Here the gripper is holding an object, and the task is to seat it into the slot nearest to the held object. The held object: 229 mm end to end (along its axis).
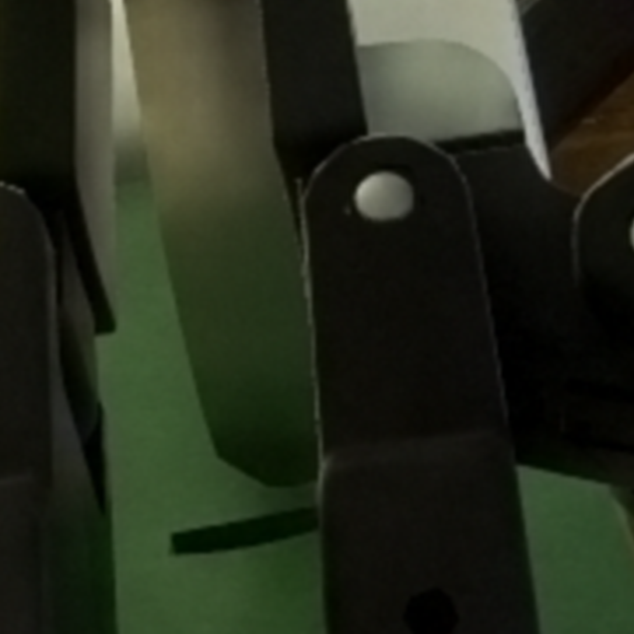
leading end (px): [293, 476]
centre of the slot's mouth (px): [251, 532]
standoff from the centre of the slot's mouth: 1.0 mm
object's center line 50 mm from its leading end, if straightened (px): [203, 65]
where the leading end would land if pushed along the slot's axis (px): [295, 484]
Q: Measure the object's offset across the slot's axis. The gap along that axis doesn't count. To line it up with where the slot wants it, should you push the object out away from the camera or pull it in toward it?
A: Pull in
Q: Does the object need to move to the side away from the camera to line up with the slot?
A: No
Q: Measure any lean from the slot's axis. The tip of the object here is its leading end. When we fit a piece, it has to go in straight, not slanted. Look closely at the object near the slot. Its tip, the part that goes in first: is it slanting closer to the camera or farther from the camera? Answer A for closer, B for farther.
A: B
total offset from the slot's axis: 8.2 mm
